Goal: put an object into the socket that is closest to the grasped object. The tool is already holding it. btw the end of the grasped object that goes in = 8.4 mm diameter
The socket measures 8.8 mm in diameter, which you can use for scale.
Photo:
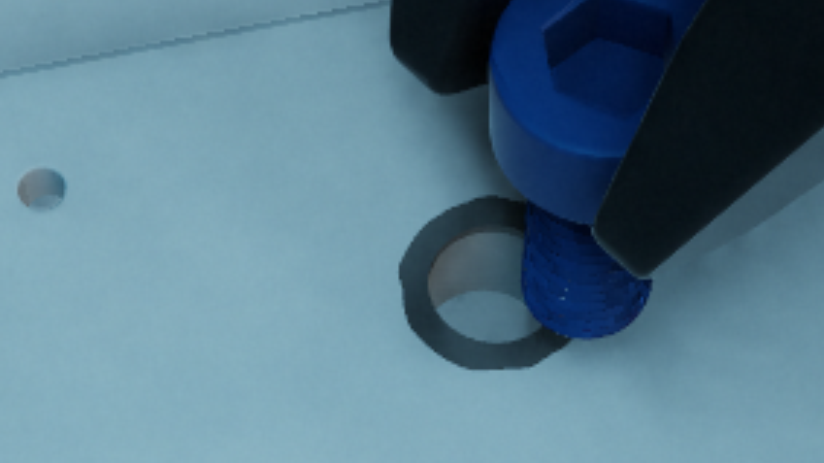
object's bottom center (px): [585, 286]
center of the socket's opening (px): [494, 283]
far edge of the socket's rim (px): [505, 226]
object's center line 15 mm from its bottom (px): [593, 175]
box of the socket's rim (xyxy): [428, 225, 560, 342]
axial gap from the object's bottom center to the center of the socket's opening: 4.3 mm
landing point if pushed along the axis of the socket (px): [578, 315]
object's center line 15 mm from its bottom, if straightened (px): [612, 170]
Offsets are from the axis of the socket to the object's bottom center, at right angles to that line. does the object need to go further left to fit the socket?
yes
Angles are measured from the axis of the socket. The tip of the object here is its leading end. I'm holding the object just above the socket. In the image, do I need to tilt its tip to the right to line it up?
No
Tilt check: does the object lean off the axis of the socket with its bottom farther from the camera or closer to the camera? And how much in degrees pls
2° farther
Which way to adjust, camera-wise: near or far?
Far.
